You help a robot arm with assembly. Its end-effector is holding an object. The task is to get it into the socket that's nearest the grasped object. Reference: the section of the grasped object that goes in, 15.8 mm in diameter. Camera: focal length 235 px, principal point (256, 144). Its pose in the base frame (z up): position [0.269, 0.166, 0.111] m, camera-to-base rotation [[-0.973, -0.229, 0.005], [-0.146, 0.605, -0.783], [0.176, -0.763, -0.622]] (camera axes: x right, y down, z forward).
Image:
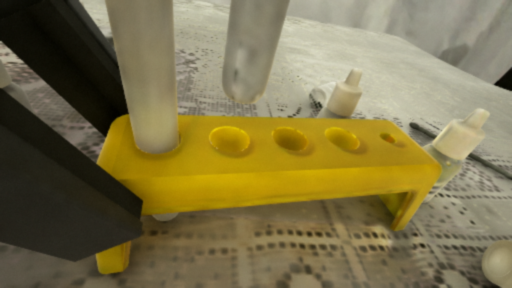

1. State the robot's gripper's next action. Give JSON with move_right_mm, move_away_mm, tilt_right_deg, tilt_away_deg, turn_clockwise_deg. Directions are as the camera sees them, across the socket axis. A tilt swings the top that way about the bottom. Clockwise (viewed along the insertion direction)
{"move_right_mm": -2.1, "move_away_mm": -0.1, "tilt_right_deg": -2, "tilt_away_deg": -1, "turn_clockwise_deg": 0}
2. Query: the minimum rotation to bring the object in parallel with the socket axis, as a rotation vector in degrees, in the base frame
[-1, 2, 0]
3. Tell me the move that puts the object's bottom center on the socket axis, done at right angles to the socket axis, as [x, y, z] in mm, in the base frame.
[2.1, 0.4, 0.0]
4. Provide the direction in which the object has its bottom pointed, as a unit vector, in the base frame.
[0.03, 0.01, -1.00]
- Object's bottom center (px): (241, 96)
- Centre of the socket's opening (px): (229, 138)
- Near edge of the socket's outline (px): (227, 151)
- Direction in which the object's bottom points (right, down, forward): [-0.21, 0.76, 0.61]
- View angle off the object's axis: 63°
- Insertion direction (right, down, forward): [-0.18, 0.76, 0.62]
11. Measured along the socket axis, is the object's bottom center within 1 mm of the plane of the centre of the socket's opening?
No
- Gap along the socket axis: 19.7 mm
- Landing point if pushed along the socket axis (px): (235, 139)
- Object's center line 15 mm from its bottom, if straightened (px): (248, 55)
